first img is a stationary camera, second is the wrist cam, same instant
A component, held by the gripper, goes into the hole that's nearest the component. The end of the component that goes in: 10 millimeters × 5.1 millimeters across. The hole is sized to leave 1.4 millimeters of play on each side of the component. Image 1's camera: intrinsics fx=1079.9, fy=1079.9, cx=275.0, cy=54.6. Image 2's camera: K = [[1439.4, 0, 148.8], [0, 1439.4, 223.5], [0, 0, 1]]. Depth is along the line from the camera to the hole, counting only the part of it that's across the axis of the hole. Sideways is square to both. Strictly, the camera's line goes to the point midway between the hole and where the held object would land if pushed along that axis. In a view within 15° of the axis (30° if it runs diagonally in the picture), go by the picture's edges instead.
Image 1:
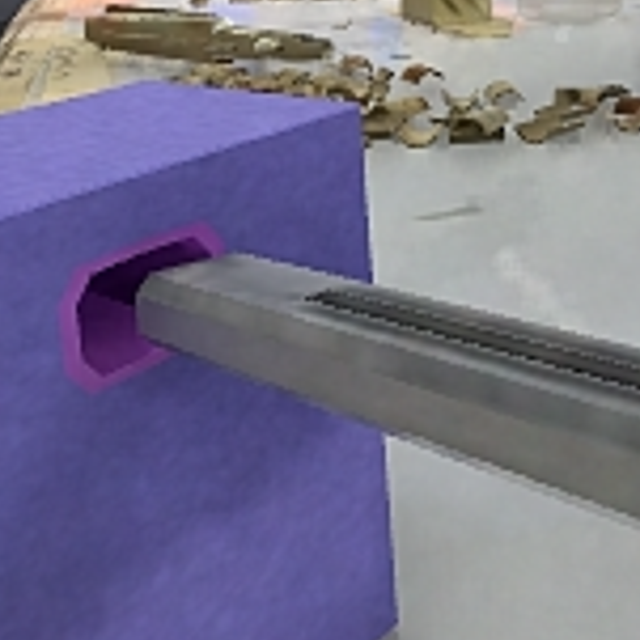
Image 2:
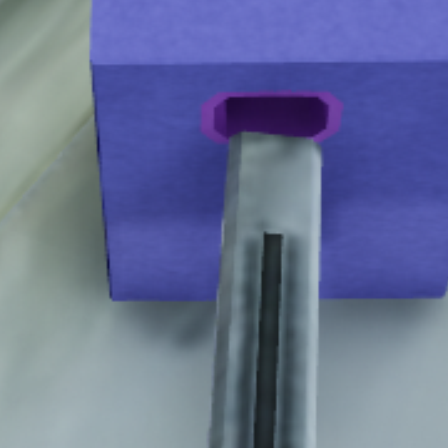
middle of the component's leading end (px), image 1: [196, 297]
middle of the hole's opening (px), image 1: [149, 302]
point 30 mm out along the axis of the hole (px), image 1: [488, 416]
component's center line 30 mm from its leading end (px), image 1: [547, 403]
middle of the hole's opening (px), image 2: [270, 117]
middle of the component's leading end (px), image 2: [274, 149]
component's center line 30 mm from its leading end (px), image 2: [263, 389]
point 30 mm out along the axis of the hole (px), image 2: [284, 356]
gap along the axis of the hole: 5.5 mm
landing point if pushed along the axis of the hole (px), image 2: [272, 108]
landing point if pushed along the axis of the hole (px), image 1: [147, 282]

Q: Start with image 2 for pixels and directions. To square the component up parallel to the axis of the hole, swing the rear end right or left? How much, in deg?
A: right, 5°

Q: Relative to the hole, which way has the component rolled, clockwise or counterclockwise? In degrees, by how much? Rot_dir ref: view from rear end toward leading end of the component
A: clockwise, 5°

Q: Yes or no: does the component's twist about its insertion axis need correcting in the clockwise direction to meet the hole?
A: No

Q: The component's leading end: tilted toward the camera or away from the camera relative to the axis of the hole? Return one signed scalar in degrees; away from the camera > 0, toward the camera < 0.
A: 4

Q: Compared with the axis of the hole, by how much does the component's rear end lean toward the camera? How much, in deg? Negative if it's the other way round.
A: 4

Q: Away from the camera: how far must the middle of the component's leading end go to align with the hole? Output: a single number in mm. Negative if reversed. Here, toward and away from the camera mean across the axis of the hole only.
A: 1.6
